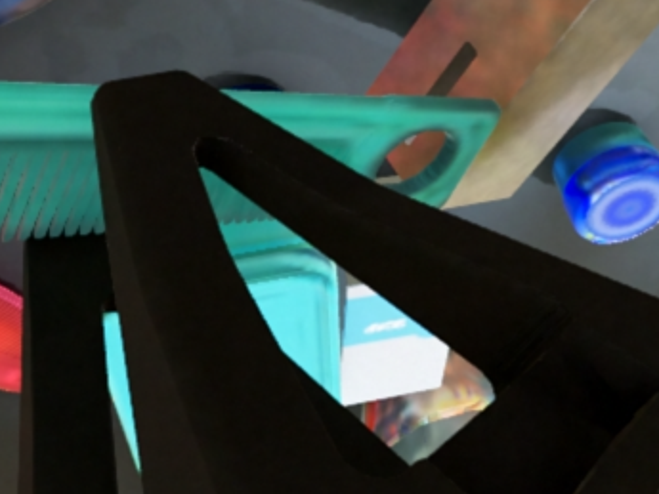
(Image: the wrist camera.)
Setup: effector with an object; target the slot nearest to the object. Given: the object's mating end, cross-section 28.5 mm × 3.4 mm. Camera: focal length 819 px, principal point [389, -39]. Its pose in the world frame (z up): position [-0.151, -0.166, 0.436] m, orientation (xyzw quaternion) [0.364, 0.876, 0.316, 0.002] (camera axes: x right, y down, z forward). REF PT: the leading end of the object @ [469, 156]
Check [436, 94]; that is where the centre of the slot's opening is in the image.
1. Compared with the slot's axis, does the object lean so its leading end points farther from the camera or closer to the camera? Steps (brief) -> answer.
If it were straight, the object would be seen about 38° from end-on
It's seen about 45° from end-on
Its tail end leans 45 - 38 = 7° farther from the camera, so its leading end points closer to the camera
Answer: closer
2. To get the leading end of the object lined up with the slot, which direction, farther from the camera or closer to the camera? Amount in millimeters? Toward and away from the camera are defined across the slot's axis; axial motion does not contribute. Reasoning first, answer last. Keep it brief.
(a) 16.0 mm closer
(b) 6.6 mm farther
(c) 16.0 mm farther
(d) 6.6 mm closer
Leading end at [469, 156], slot at [436, 94]
Gap along the axis ≈ 10.0 mm
Pushed straight in, it lands at [499, 153]
Its miss has a component of 57.8 px closer to the camera
Scale that way ≈ 3.61 px/mm
Offset = 57.8 / 3.61 = 16.0 mm
Answer: c
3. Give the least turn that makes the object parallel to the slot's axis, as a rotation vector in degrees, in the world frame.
[-6, -3, -3]
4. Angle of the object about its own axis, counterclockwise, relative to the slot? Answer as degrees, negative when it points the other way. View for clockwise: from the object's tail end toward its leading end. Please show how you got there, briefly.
Across its leading end, its midline runs from [438, 205] to [502, 104]
Matched to the slot, that would run from [435, 201] to [506, 108]
So it's rolled about 5° counterclockwise
Answer: 5
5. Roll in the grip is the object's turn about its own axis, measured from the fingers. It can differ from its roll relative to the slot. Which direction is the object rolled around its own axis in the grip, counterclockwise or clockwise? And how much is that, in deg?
counterclockwise, 6 degrees
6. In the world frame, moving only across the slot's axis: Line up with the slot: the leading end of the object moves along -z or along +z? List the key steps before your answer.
Move down in the image ≈ -13.4 mm, along [0.53, 0.45, 0.71]
Move farther from the camera ≈ 16.0 mm, along [0.80, 0.00, -0.60]
z: -13.4 × 0.71 + 16.0 × -0.6 = -19.1 mm
Answer: -z
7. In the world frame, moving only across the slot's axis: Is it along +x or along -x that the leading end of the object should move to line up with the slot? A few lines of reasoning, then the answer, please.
Move down in the image ≈ -13.4 mm, along [0.53, 0.45, 0.71]
Move farther from the camera ≈ 16.0 mm, along [0.80, 0.00, -0.60]
x: -13.4 × 0.53 + 16.0 × 0.8 = 5.7 mm
Answer: +x
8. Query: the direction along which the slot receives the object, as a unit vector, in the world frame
[-0.27, 0.89, -0.36]
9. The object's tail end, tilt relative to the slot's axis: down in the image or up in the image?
up
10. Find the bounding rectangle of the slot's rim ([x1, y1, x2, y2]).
[397, 39, 478, 146]
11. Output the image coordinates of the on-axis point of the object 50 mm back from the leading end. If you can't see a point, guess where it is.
[252, 162]
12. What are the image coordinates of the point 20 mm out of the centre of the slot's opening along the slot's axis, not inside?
[374, 95]
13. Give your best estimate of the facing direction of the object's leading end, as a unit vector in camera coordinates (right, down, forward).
[0.77, 0.13, 0.63]
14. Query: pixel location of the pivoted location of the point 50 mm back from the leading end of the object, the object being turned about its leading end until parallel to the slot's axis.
[272, 177]
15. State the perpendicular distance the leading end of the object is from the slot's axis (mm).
20.9 mm
